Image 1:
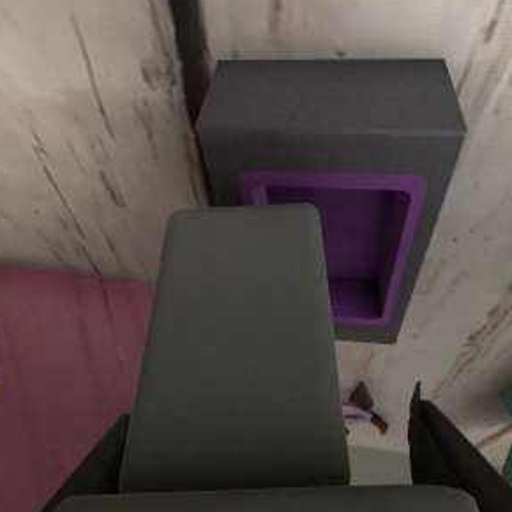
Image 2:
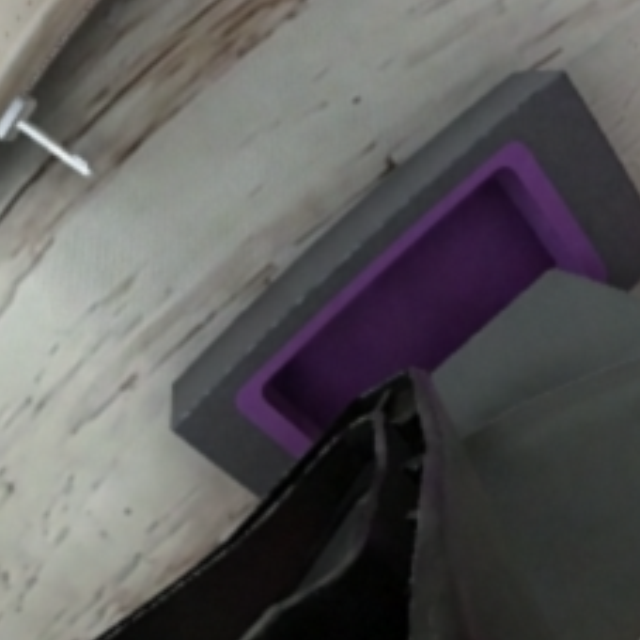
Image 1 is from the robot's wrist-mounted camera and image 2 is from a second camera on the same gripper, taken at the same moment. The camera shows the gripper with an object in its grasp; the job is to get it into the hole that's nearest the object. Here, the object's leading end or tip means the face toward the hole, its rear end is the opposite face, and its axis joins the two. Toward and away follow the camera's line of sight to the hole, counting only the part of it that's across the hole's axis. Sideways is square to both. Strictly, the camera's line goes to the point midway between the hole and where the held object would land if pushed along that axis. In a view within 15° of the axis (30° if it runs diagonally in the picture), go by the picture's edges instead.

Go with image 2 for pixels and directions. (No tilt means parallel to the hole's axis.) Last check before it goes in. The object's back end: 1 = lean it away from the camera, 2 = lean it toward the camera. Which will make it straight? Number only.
1

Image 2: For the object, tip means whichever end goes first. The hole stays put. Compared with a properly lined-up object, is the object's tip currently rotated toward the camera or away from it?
The tip is rotated 7° away from the camera.

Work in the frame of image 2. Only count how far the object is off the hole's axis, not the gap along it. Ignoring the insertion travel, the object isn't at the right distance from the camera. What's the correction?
Bring it closer to the camera.

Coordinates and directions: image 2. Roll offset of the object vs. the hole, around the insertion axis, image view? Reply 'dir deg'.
cw 2
